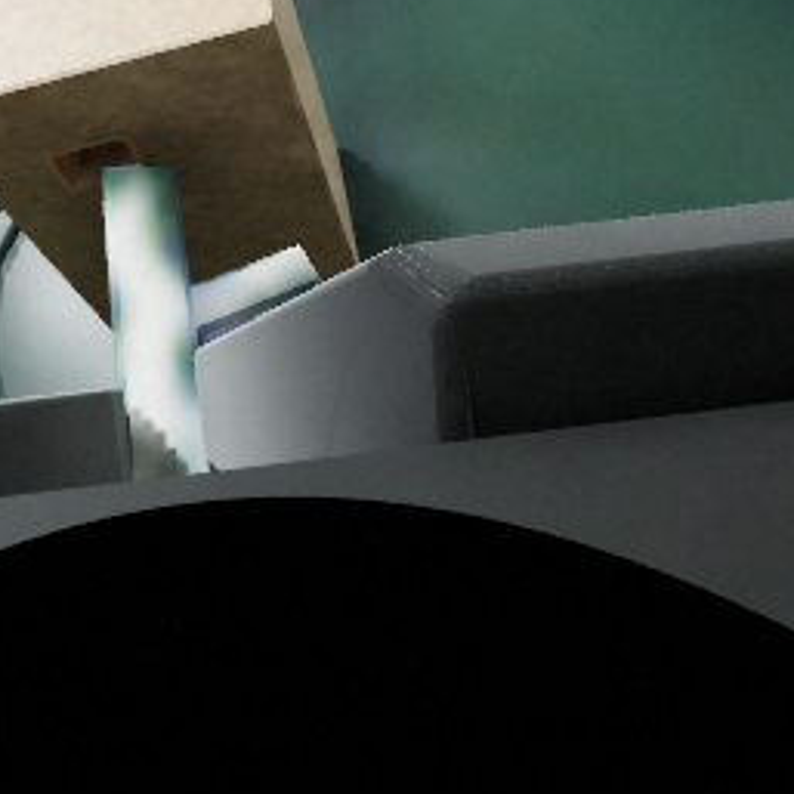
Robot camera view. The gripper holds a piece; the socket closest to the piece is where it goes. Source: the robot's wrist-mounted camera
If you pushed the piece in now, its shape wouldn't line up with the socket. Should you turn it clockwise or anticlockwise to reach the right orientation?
Turn it anticlockwise.
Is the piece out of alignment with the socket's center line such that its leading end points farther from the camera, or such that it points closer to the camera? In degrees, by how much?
closer, 1°
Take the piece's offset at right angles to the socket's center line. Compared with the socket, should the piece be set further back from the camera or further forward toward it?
Further back
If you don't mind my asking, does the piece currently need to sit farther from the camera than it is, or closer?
farther
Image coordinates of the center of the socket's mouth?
(96, 164)
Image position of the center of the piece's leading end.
(138, 176)
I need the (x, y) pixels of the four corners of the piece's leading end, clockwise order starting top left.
(103, 160), (175, 160), (172, 191), (102, 191)
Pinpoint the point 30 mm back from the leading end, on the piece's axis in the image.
(146, 402)
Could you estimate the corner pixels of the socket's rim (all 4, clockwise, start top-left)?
(49, 157), (122, 139), (143, 171), (72, 188)
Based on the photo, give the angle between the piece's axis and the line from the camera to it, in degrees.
55°
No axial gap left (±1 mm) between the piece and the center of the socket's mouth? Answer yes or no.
no
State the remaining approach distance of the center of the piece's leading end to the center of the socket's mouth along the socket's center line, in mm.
4.2 mm
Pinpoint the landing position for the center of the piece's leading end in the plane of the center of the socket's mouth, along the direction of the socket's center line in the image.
(137, 150)
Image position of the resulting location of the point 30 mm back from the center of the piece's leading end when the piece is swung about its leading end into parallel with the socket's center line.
(147, 401)
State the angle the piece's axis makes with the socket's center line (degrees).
1°
